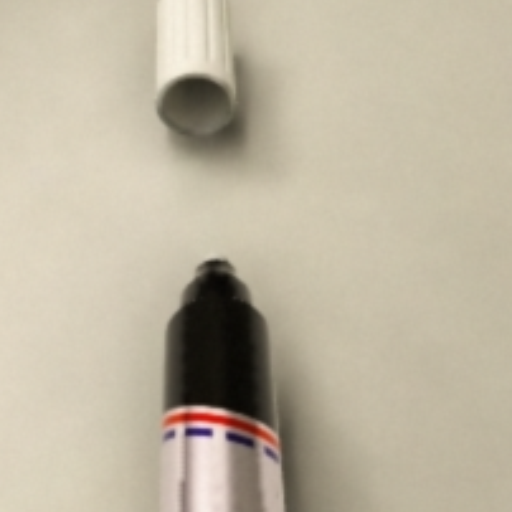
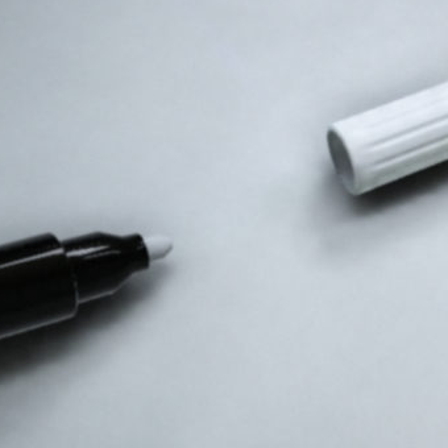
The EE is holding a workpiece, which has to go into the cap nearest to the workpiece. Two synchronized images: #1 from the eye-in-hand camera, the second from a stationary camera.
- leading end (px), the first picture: (214, 255)
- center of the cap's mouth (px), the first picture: (195, 106)
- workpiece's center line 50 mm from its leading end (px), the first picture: (221, 475)
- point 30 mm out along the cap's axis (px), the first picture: (199, 231)
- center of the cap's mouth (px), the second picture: (341, 160)
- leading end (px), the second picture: (172, 242)
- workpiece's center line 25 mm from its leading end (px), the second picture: (38, 280)
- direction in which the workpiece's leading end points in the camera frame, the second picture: [0.87, -0.27, 0.41]
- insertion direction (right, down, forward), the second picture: [0.90, -0.36, 0.25]
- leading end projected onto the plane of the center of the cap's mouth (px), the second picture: (346, 176)
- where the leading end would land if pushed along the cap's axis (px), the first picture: (210, 114)

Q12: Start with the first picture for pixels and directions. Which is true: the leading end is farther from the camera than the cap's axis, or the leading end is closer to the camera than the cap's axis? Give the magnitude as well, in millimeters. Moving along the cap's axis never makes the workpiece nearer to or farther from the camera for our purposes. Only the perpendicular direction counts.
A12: farther, 1.9 mm

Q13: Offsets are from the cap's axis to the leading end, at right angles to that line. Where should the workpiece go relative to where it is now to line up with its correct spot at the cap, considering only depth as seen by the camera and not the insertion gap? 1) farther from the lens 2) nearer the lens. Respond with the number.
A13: 2

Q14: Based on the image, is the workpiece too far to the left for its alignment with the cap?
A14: No

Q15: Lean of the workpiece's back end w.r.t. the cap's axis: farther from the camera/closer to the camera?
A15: closer

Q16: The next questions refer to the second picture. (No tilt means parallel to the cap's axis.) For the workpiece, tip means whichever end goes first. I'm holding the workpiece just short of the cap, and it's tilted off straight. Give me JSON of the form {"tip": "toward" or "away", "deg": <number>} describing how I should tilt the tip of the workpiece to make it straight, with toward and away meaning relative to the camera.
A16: {"tip": "toward", "deg": 10}
